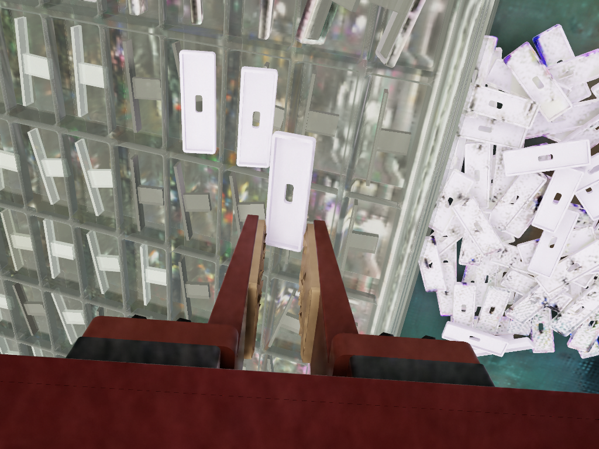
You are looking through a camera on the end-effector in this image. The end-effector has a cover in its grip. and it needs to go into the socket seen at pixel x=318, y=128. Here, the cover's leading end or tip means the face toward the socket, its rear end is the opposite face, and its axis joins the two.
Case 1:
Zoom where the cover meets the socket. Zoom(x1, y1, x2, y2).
zoom(160, 30, 450, 320)
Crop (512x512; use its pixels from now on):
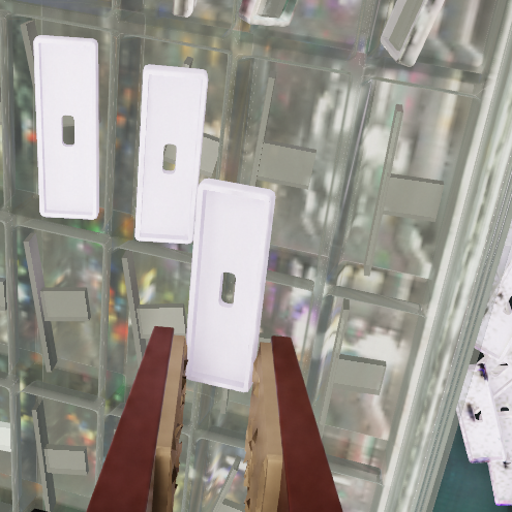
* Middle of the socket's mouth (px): (278, 174)
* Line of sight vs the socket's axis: 22°
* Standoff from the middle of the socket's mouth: 30.9 mm
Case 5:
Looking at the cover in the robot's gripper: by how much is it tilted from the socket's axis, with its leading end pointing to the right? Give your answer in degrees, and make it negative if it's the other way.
0
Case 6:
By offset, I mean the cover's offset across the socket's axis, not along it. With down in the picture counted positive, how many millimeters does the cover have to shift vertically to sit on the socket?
-9.6 mm
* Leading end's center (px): (229, 286)
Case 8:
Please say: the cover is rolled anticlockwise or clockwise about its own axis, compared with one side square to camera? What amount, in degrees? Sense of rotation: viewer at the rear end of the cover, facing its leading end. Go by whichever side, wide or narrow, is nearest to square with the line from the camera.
27° anticlockwise
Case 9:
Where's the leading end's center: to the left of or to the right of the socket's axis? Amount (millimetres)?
1.0 mm left
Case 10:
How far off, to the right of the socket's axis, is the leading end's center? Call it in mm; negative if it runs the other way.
-1.0
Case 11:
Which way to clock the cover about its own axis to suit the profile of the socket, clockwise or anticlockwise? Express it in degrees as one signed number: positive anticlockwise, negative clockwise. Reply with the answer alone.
-1
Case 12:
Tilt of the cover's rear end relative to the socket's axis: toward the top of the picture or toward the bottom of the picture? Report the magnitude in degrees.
2° up
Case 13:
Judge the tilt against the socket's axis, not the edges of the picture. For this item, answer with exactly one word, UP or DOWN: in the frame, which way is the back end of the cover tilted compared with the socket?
UP
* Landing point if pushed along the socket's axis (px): (272, 221)
